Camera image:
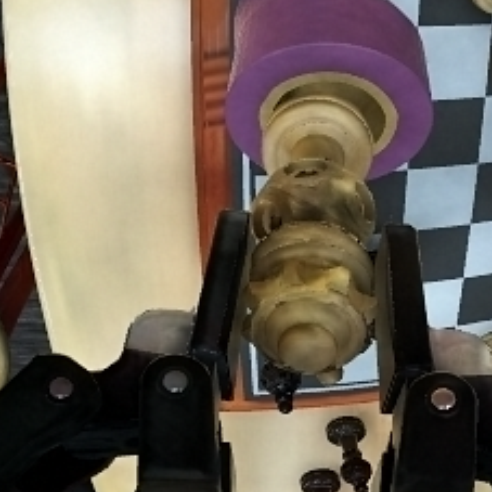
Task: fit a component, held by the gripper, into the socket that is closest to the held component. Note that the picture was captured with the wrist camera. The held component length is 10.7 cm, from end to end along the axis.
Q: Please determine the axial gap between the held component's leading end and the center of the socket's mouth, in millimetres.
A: 18.6 mm
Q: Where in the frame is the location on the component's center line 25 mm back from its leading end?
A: [318, 174]
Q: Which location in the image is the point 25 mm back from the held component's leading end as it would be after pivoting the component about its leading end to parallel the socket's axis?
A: [315, 205]
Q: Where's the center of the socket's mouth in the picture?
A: [328, 123]
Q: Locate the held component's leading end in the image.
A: [317, 144]
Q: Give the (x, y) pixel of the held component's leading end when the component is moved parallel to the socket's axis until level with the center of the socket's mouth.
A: [319, 105]
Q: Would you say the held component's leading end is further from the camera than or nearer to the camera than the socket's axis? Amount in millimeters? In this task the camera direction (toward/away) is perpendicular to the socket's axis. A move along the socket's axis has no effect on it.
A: nearer, 9.2 mm
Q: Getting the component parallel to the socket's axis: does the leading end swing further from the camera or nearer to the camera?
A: nearer
